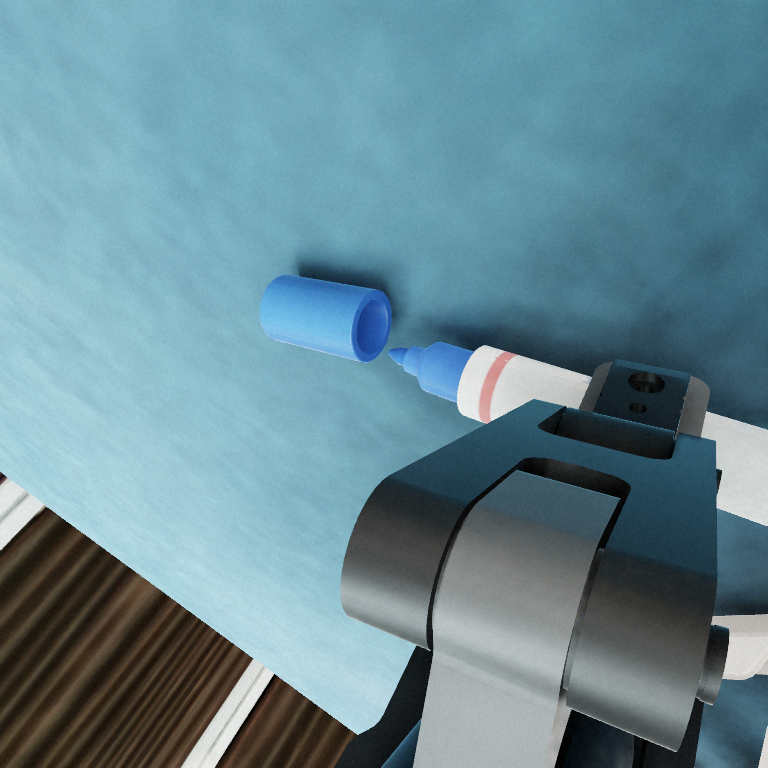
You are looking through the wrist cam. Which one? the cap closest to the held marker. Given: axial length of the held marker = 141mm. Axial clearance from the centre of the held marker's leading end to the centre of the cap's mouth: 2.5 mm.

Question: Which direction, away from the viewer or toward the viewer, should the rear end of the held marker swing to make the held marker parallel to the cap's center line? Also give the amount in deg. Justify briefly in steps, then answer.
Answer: If it were straight, the held marker would be seen about 60° from end-on
It's seen about 60° from end-on
Its rear end leans 60 - 60 = 0°
Final answer: 0 degrees
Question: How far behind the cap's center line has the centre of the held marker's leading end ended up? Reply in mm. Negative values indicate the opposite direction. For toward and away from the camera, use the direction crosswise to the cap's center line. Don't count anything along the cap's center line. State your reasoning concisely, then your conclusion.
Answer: Leading end at [389, 352], cap at [372, 326]
Gap along the axis ≈ 2.5 mm
Pushed straight in, it lands at [381, 350]
Its miss has a component of 13.5 px away from the viewer
Scale that way ≈ 1.99 px/mm
Offset = 13.5 / 1.99 = 6.8 mm
Final answer: 6.8
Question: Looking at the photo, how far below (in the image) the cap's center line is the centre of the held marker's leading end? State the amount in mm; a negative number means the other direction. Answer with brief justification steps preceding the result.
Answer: Leading end at [389, 352], cap at [372, 326]
Gap along the axis ≈ 2.5 mm
Pushed straight in, it lands at [381, 350]
Its miss has a component of 21.0 px toward the bottom of the picture
Scale that way ≈ 3.84 px/mm
Offset = 21.0 / 3.84 = 5.5 mm
Final answer: 5.5
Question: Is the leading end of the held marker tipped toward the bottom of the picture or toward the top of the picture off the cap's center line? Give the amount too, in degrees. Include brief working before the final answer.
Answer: Leading end at [389, 352]
50 mm back along its center line: [570, 411]
If it were straight, that would be at [575, 395]
The difference has a component of 17.7 px toward the bottom of the picture
At about 4.41 px/mm, that's 17.7 / 4.41 = 4.0 mm
Its rear end leans asin(4.0 / 50) = 5° that way, so its leading end points toward the top of the picture
Final answer: Up, 5 degrees
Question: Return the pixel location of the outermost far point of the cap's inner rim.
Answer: [386, 330]
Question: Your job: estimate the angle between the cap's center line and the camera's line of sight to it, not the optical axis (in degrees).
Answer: 58 degrees
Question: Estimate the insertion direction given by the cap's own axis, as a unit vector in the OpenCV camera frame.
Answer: [-0.84, -0.22, 0.50]
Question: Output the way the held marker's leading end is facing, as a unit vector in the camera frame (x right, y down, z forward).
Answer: [-0.81, -0.30, 0.50]
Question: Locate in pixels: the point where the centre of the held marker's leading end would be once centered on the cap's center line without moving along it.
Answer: [381, 328]
